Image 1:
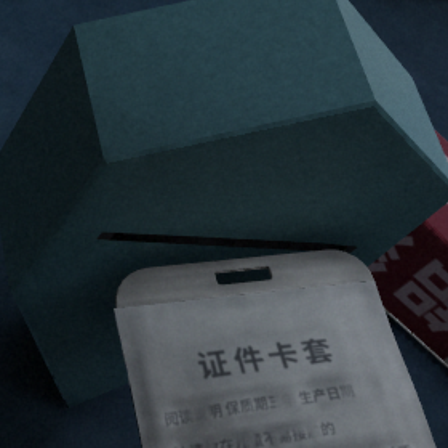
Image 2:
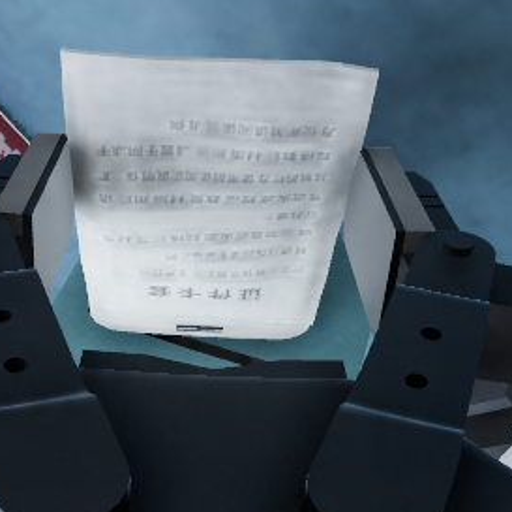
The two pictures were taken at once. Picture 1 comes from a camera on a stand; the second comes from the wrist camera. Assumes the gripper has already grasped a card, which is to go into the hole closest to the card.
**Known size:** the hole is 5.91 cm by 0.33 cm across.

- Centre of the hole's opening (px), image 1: (235,242)
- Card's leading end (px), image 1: (237,258)
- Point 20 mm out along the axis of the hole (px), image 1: (260,327)
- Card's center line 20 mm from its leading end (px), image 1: (261,344)
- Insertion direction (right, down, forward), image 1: [-0.18, -0.85, 0.49]
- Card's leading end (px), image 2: (200,335)
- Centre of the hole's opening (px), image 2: (199,346)
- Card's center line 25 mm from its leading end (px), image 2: (203,285)
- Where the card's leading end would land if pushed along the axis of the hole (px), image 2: (199,340)
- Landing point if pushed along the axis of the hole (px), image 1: (233,246)
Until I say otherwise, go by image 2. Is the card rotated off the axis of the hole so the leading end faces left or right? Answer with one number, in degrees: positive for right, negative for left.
-1
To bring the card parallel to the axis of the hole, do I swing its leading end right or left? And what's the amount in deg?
1 degree right
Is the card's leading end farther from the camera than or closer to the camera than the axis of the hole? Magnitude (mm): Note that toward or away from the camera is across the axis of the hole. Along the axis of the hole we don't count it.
1.9 mm farther
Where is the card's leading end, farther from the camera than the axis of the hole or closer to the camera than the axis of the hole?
Farther
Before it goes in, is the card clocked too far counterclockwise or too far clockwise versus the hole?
counterclockwise
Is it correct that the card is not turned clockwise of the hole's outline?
Yes
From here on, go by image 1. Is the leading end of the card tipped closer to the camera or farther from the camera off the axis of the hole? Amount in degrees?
1 degree farther
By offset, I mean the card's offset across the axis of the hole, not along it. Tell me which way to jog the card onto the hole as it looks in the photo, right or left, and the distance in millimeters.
Right, 0.7 millimeters
